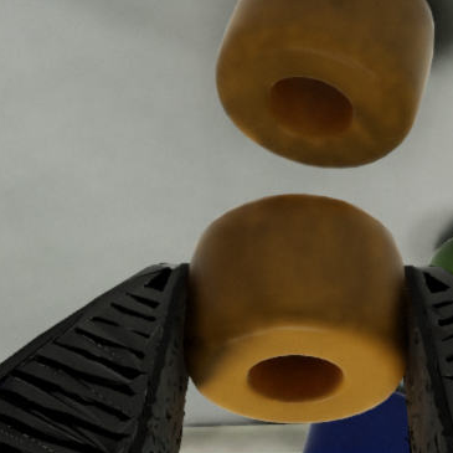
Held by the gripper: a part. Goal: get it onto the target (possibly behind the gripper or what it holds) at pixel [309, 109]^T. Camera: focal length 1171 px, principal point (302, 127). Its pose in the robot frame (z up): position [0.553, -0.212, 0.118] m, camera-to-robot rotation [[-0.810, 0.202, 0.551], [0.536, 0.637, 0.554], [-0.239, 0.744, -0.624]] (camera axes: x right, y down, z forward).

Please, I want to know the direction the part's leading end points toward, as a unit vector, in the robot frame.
[0.19, -0.13, -0.97]
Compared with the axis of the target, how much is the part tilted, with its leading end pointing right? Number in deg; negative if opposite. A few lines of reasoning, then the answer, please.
Leading end at (297, 248)
10 mm back along its center line: (296, 314)
If it were straight, that would be at (278, 312)
The difference has a component of 18.2 px right
At about 7.93 px/mm, that's 18.2 / 7.93 = 2.3 mm
Its back end leans asin(2.3 / 10) = 13° that way, so its leading end points left
Answer: -13
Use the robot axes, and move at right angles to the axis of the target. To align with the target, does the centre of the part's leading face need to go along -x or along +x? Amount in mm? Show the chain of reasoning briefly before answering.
Move right ≈ -3.8 mm, along [-0.72, 0.69, 0.00]
Move farther from the camera ≈ -11.6 mm, along [0.69, 0.72, 0.00]
x: -3.8 × -0.72 + -11.6 × 0.69 = -5.3 mm
Answer: -x, 5.3 mm
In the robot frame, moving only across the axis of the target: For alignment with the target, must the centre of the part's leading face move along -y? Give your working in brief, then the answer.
Move right ≈ -3.8 mm, along [-0.72, 0.69, 0.00]
Move farther from the camera ≈ -11.6 mm, along [0.69, 0.72, 0.00]
y: -3.8 × 0.69 + -11.6 × 0.72 = -11.0 mm
Answer: yes
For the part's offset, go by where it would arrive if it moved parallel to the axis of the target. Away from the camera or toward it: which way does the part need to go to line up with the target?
toward
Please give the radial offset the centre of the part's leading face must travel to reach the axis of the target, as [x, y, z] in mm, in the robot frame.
[-5.2, -11.0, 0.0]
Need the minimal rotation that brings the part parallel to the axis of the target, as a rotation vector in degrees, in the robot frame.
[7, 11, 0]
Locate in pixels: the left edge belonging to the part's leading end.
(196, 237)
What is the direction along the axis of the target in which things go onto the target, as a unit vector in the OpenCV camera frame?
[0.24, -0.74, 0.62]
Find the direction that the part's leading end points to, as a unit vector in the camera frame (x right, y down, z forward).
[0.01, -0.77, 0.64]
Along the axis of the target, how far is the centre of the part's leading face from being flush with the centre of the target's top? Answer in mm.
13.6 mm
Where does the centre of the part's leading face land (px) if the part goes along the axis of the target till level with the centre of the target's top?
(321, 169)
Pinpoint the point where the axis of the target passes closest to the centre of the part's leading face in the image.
(283, 190)
